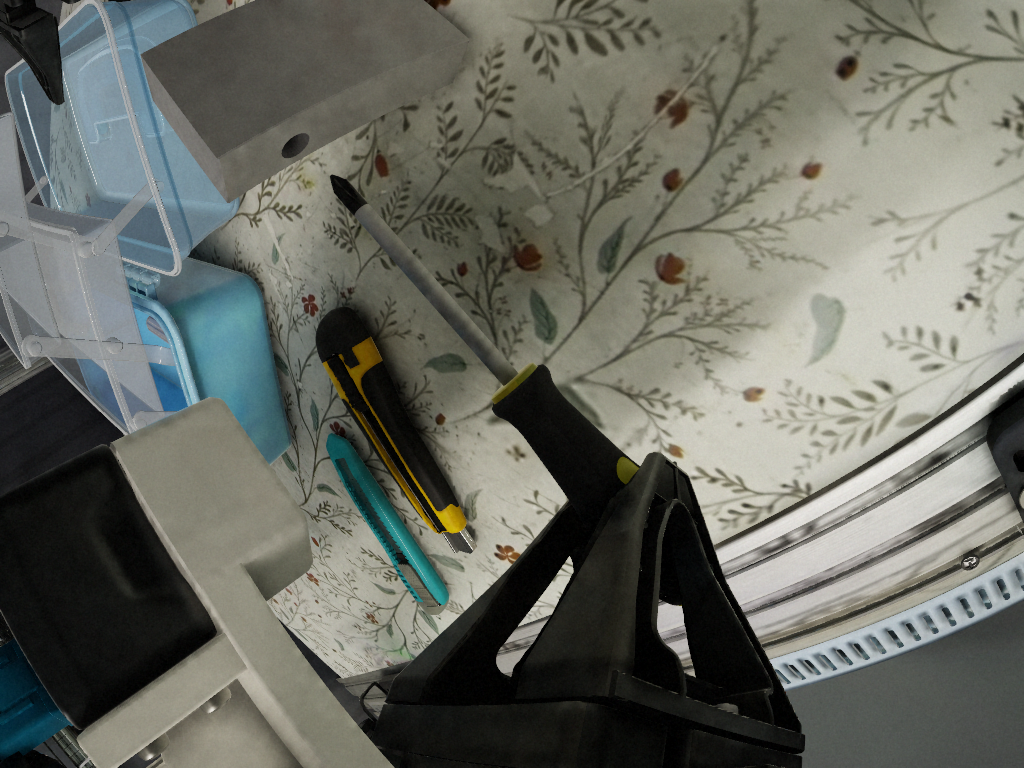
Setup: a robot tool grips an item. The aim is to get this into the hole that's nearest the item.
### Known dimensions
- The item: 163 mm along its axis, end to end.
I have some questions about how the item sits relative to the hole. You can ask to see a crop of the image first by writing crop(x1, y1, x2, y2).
crop(230, 20, 440, 230)
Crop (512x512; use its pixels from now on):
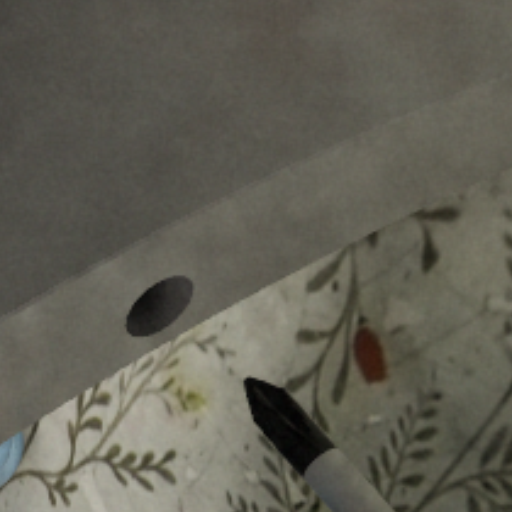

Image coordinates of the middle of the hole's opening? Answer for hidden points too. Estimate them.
(159, 306)

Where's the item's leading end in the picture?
(246, 379)

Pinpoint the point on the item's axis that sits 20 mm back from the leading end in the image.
(350, 496)

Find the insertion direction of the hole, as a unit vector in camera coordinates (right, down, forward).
[-0.66, -0.75, -0.06]

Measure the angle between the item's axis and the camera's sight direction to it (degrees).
64°

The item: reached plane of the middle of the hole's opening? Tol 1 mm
No

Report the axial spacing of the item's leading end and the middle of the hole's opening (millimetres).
23.6 mm

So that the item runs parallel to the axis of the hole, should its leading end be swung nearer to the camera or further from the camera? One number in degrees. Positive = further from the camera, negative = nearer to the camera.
+1

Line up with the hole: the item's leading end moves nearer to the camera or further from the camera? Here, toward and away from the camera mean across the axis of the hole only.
Further
